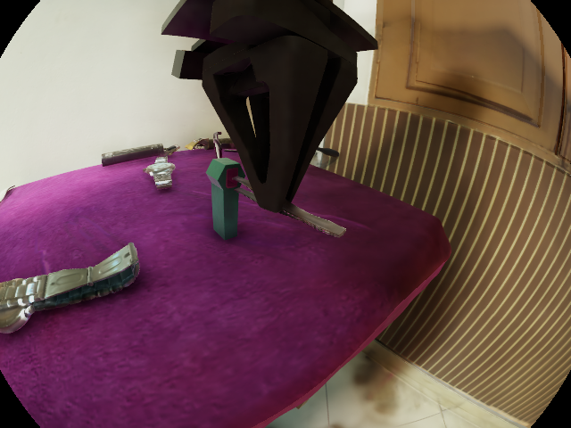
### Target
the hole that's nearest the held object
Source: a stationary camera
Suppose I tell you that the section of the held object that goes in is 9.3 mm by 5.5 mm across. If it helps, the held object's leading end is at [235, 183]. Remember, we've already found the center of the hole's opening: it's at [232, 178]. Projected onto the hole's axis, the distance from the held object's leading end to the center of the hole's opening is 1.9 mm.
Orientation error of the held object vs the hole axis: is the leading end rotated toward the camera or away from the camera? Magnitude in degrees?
1° toward
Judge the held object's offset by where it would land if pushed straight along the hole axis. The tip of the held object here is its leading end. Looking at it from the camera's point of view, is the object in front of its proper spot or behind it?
behind
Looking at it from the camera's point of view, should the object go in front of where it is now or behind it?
front
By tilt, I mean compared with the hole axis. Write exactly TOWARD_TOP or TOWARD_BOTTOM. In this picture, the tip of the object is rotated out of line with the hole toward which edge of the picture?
TOWARD_BOTTOM
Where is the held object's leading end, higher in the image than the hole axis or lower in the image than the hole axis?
Lower
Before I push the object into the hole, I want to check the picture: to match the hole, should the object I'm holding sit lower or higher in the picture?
higher
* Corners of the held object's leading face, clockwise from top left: [231, 178], [237, 175], [239, 188], [233, 190]
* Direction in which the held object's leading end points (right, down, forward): [-0.70, -0.36, 0.61]
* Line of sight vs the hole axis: 35°
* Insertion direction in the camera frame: [-0.67, -0.40, 0.62]
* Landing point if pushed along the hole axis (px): [234, 182]
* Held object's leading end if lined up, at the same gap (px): [233, 178]
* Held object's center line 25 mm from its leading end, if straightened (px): [257, 196]
